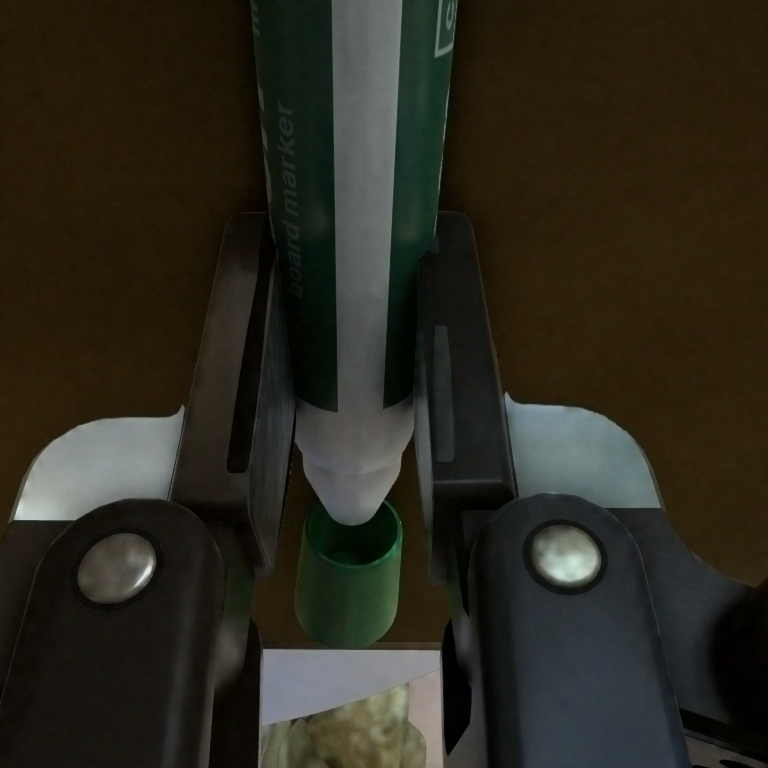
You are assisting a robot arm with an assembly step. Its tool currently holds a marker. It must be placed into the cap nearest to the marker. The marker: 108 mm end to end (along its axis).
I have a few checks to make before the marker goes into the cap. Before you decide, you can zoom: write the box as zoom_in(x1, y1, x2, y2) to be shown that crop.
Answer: zoom_in(170, 250, 540, 620)
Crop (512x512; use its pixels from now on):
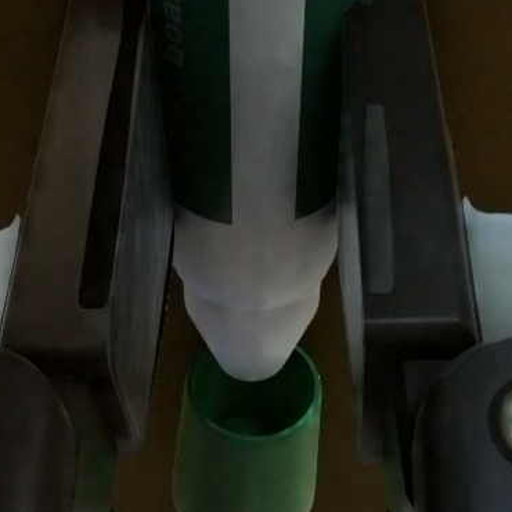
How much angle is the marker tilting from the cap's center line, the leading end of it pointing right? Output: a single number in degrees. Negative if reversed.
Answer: 3.2
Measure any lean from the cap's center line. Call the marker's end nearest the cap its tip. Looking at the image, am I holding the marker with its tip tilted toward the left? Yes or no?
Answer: No
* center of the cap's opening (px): (254, 382)
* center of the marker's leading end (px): (251, 352)
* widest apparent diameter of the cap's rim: 124 px
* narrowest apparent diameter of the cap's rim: 102 px
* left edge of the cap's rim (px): (192, 376)
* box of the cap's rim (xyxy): [191, 334, 315, 436]
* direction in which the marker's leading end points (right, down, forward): [-0.04, 0.76, 0.65]
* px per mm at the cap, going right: 8.5
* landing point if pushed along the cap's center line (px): (249, 381)
